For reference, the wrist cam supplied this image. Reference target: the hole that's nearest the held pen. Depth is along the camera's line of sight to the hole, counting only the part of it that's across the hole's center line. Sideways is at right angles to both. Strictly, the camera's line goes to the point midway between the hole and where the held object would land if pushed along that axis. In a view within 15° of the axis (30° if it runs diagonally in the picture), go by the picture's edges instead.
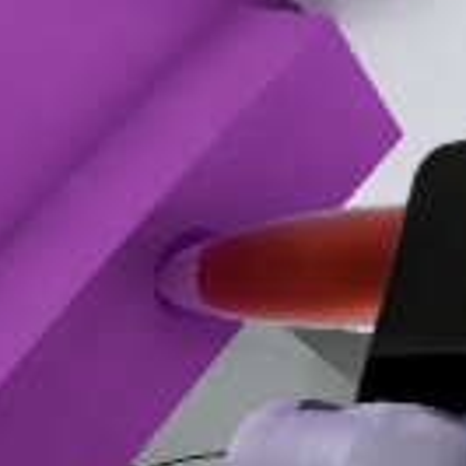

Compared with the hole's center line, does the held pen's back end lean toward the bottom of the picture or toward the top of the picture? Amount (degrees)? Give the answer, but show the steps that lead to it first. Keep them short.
Leading end at [164, 280]
30 mm back along its center line: [299, 272]
If it were straight, that would be at [292, 340]
The difference has a component of 64.7 px toward the top of the picture
At about 8.63 px/mm, that's 64.7 / 8.63 = 7.5 mm
Its back end leans asin(7.5 / 30) = 14° that way, so its leading end points toward the bottom of the picture
Final answer: Up, 14 degrees
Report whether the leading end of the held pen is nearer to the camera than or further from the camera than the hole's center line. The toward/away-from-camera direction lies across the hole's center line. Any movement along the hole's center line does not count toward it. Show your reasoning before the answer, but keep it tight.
Leading end at [164, 280], hole at [196, 276]
Gap along the axis ≈ 1.7 mm
Pushed straight in, it lands at [159, 277]
Its miss has a component of 34.0 px nearer to the camera
Scale that way ≈ 5.97 px/mm
Offset = 34.0 / 5.97 = 5.7 mm
Final answer: Nearer
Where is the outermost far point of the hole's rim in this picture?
[232, 293]
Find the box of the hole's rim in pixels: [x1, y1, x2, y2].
[153, 227, 237, 325]
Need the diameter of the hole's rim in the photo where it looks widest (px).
100 px
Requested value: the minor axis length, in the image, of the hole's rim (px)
81 px
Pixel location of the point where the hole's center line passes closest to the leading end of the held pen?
[202, 279]
